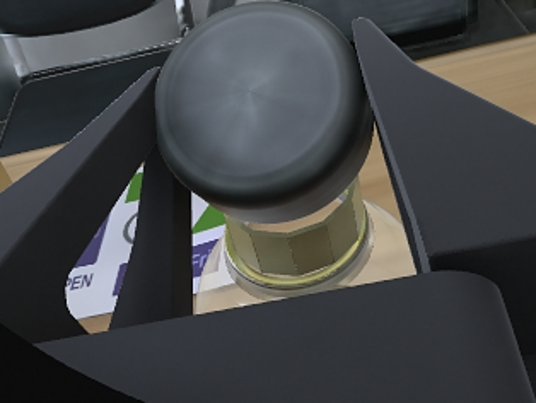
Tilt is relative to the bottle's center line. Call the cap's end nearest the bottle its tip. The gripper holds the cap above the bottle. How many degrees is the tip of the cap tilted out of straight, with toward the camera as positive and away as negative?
-29°

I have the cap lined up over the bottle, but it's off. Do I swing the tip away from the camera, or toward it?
Toward the camera.

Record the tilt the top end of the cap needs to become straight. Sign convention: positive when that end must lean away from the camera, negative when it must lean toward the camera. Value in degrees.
29°

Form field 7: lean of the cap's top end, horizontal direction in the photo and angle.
Left, 9°

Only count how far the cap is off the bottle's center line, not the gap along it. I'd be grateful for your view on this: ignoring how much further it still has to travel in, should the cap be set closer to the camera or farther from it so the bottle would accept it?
farther
